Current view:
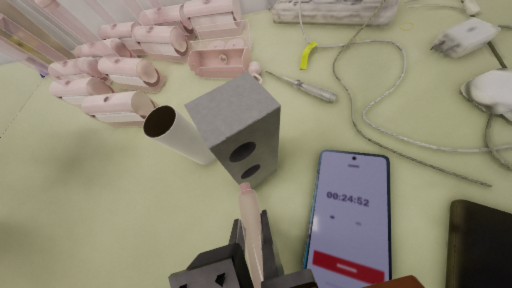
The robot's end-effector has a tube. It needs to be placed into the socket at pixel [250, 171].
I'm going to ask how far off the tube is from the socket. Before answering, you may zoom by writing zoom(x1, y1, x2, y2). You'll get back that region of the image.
zoom(200, 150, 320, 270)
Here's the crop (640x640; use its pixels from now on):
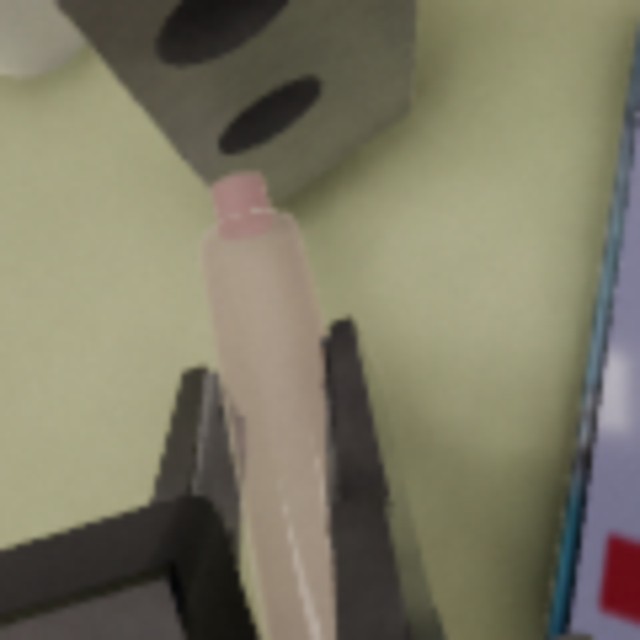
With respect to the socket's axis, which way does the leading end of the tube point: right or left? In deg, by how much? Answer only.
18° right
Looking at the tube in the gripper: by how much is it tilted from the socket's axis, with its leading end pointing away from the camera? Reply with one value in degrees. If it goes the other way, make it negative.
5
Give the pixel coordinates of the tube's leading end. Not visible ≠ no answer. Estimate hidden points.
(236, 183)
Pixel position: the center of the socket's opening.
(271, 116)
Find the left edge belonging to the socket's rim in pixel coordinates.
(219, 151)
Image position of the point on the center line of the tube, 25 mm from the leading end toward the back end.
(264, 311)
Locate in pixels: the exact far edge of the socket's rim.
(280, 133)
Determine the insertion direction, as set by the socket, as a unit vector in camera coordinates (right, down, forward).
[-0.54, -0.72, 0.44]
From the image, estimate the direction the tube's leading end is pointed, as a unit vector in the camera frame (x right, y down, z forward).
[-0.24, -0.80, 0.54]
